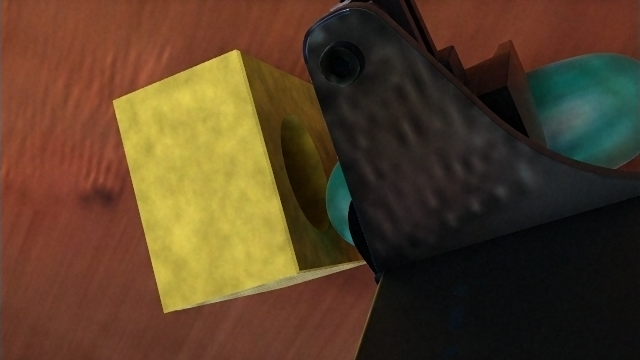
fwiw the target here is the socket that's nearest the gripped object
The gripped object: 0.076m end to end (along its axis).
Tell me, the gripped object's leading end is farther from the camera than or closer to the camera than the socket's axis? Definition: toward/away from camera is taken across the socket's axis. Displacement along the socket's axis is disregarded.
Farther
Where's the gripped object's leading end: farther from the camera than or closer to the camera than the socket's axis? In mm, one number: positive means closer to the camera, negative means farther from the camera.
-3.4
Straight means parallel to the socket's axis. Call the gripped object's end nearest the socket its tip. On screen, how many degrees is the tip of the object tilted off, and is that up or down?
4°, down
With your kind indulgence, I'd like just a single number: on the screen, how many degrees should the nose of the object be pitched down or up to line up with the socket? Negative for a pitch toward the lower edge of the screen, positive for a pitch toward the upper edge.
+4°
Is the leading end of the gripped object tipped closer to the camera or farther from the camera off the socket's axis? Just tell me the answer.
Closer
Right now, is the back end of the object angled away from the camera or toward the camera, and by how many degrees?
Away from the camera, 6 degrees
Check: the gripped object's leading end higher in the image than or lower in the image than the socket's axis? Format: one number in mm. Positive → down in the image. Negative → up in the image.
11.7
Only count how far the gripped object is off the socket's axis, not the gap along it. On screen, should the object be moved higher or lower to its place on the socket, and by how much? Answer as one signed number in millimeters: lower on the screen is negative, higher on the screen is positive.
+11.7 mm
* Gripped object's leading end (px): (330, 217)
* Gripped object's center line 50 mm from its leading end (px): (539, 134)
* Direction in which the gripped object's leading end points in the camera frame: [-0.90, 0.37, 0.22]
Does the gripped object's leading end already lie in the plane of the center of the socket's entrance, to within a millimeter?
Yes
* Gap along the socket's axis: 0.7 mm
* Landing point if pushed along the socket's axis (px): (327, 218)
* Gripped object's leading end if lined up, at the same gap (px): (309, 170)
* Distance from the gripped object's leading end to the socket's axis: 12.2 mm
